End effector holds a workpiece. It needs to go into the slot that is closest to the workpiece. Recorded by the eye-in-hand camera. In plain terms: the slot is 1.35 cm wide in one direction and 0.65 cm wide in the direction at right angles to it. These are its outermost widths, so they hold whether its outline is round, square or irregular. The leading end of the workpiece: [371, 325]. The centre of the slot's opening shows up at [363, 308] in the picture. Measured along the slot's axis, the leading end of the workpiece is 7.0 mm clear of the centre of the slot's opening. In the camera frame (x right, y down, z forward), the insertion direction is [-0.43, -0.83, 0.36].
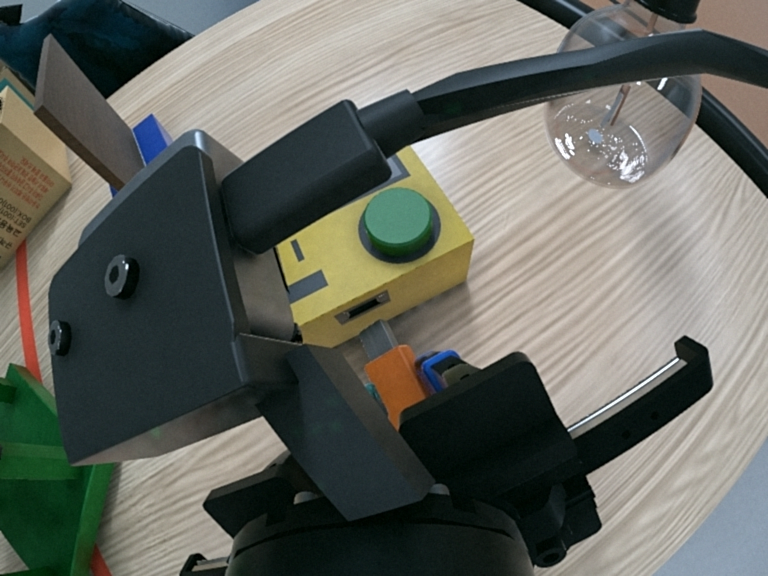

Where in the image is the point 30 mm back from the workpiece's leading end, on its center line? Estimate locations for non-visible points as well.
[402, 389]
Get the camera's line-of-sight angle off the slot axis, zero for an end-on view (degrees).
70°
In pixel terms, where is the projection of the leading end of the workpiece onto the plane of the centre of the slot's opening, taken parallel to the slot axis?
[364, 311]
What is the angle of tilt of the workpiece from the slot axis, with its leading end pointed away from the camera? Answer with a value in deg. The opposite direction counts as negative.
-2
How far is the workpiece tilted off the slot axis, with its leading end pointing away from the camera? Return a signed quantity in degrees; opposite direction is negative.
-2
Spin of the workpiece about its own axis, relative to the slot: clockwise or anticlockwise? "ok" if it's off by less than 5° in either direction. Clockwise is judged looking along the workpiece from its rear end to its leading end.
anticlockwise
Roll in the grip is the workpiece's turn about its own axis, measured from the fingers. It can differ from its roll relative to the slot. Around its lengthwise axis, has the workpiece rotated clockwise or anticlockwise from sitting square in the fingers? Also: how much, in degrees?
anticlockwise, 14°
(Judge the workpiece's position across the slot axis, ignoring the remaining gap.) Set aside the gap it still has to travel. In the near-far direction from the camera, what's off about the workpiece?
It's too far from the camera.
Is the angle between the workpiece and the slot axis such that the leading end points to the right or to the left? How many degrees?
right, 1°
